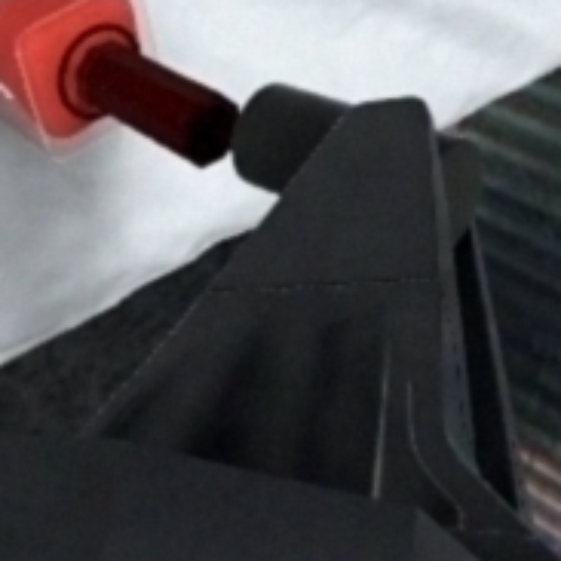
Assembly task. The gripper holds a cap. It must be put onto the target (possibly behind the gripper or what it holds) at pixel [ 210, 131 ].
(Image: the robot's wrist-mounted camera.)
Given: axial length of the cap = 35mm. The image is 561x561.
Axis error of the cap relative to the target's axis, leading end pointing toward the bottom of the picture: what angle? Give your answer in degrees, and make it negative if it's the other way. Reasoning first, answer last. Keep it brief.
Leading end at (266, 133)
30 mm back along its center line: (426, 188)
If it were straight, that would be at (411, 207)
The difference has a component of 23.6 px toward the top of the picture
At about 7.19 px/mm, that's 23.6 / 7.19 = 3.3 mm
Its back end leans asin(3.3 / 30) = 6° that way, so its leading end points toward the bottom of the picture
=> 6
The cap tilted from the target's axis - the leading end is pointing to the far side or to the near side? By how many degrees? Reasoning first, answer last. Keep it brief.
Leading end at (266, 133)
30 mm back along its center line: (426, 188)
If it were straight, that would be at (411, 207)
The difference has a component of 5.8 px to the far side
At about 3.83 px/mm, that's 5.8 / 3.83 = 1.5 mm
Its back end leans asin(1.5 / 30) = 3° that way, so its leading end points to the near side
=> near side, 3°
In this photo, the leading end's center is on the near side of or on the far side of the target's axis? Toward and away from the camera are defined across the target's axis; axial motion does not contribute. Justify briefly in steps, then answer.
Leading end at (266, 133), target at (210, 131)
Gap along the axis ≈ 6.3 mm
Pushed straight on, it lands at (240, 120)
Its miss has a component of 21.6 px to the far side
Scale that way ≈ 4.36 px/mm
Offset = 21.6 / 4.36 = 5.0 mm
=> far side
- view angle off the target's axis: 45°
